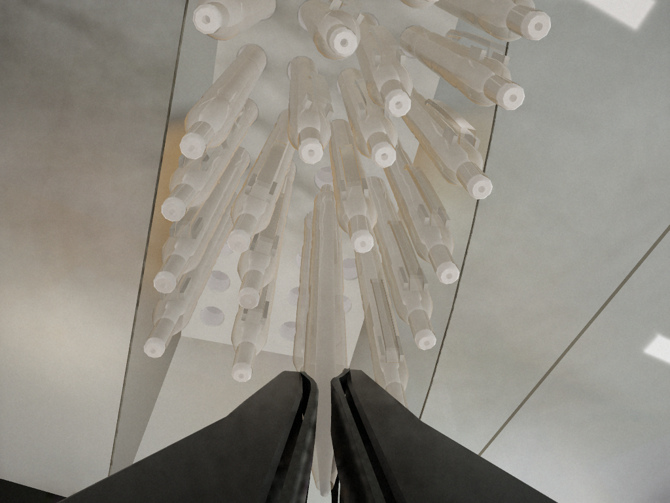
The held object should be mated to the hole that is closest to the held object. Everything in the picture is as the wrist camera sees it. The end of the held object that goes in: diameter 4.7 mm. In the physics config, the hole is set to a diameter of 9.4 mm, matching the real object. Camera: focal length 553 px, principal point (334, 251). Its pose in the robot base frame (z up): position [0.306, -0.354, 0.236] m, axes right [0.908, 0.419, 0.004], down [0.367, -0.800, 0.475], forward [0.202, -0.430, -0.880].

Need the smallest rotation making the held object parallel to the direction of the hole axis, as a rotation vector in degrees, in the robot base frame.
[2, 0, 0]
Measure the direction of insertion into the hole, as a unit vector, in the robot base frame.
[0.00, 0.00, -1.00]
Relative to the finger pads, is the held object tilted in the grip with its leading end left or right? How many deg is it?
Left, 1°
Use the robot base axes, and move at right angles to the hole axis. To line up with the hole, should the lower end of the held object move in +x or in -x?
-x
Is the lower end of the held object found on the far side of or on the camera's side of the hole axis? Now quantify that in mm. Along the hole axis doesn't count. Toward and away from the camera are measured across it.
Far side, 3.4 mm
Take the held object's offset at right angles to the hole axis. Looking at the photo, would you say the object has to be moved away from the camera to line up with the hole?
No
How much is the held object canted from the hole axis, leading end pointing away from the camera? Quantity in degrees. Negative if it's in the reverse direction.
2
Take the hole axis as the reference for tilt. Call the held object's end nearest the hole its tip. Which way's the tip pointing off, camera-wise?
Away from the camera.
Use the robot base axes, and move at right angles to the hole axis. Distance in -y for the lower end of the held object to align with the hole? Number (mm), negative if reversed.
-3.2
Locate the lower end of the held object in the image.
(327, 188)
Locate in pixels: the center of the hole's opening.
(327, 179)
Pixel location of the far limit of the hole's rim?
(327, 191)
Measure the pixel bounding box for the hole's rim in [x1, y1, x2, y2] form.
[315, 167, 340, 191]
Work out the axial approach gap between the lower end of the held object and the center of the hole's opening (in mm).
0.2 mm
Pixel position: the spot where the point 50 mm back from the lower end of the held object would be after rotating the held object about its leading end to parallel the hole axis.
(325, 251)
